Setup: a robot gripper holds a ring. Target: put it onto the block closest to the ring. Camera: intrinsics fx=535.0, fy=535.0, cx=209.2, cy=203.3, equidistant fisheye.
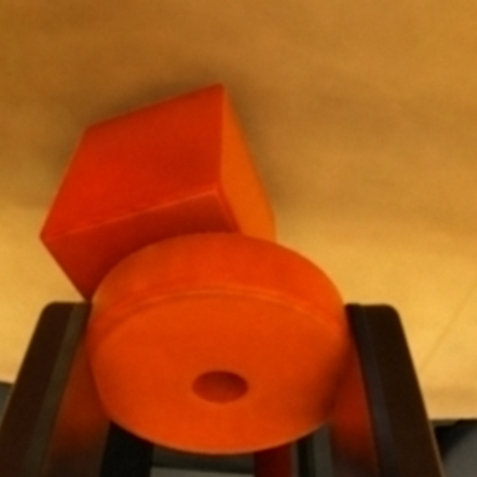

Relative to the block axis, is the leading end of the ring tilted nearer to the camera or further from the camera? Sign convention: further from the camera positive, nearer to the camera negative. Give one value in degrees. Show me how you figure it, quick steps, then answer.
Leading end at (218, 332)
10 mm back along its center line: (216, 387)
If it were straight, that would be at (216, 389)
The difference has a component of 2.3 px nearer to the camera
At about 4.09 px/mm, that's 2.3 / 4.09 = 0.6 mm
Its tail end leans asin(0.6 / 10) = 3° that way, so its leading end points further from the camera
Final answer: 3

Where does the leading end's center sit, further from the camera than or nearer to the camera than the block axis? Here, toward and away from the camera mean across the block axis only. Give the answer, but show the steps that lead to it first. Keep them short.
Leading end at (218, 332), block at (168, 293)
Gap along the axis ≈ 5.6 mm
Pushed straight on, it lands at (219, 303)
Its miss has a component of 5.3 px further from the camera
Scale that way ≈ 4.47 px/mm
Offset = 5.3 / 4.47 = 1.2 mm
Final answer: further

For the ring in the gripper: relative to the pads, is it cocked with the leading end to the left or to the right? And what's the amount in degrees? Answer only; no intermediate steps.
0 degrees

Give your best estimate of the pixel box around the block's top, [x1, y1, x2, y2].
[33, 183, 287, 369]

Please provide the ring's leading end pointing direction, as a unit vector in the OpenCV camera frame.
[0.04, -0.56, 0.83]

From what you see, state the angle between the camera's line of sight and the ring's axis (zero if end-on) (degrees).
48

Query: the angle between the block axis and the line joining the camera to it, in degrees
47
